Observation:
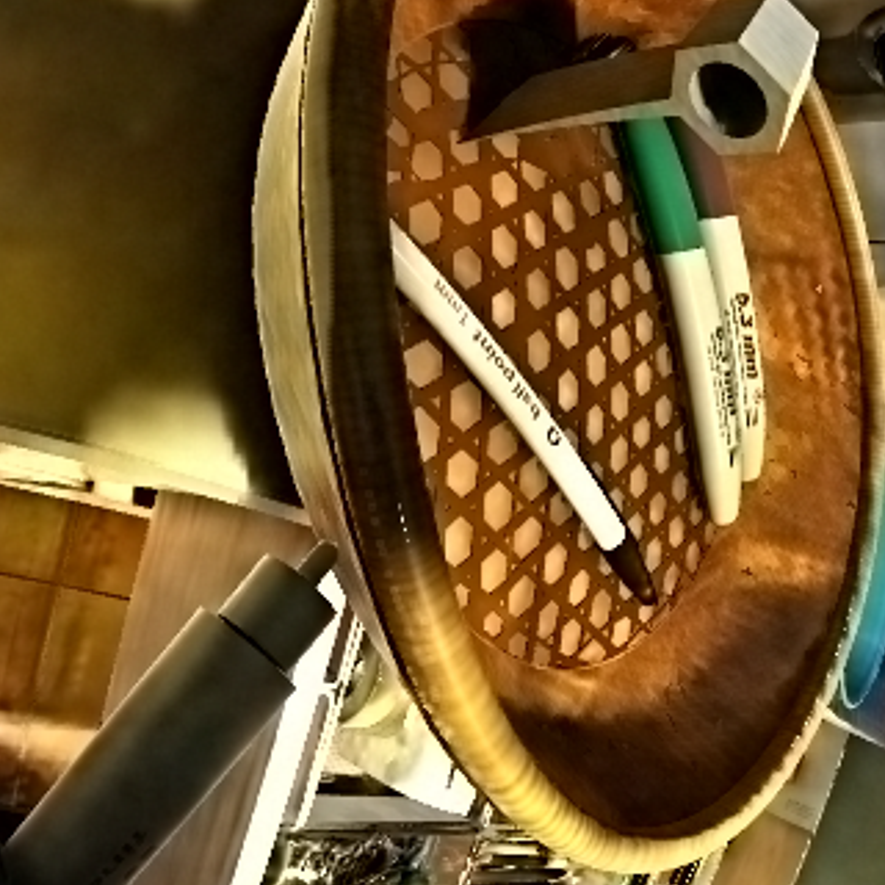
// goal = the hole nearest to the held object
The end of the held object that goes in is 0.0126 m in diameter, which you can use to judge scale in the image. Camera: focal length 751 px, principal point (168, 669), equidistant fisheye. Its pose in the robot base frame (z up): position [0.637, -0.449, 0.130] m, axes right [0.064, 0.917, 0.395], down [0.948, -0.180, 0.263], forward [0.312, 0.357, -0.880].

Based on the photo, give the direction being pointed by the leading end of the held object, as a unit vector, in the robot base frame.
[-0.69, 0.72, 0.08]

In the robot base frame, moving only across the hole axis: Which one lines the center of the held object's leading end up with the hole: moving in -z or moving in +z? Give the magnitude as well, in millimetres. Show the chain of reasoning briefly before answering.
Move right ≈ 6.5 mm, along [0.64, 0.57, 0.51]
Move down in the image ≈ -3.9 mm, along [0.38, 0.34, -0.86]
z: 6.5 × 0.51 + -3.9 × -0.86 = 6.7 mm
Answer: 6.7 mm +z

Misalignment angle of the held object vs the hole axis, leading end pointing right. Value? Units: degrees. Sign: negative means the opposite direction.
1

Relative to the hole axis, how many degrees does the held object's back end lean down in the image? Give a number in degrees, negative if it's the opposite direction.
5

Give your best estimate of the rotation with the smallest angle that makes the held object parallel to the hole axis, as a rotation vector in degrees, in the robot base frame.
[-3, -3, -2]
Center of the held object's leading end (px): (335, 544)
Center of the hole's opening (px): (728, 100)
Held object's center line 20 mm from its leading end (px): (202, 699)
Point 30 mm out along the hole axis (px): (685, 168)
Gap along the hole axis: 112.1 mm
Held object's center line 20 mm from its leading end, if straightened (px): (205, 702)
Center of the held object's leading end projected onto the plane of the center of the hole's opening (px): (687, 89)
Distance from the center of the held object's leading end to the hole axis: 7.6 mm
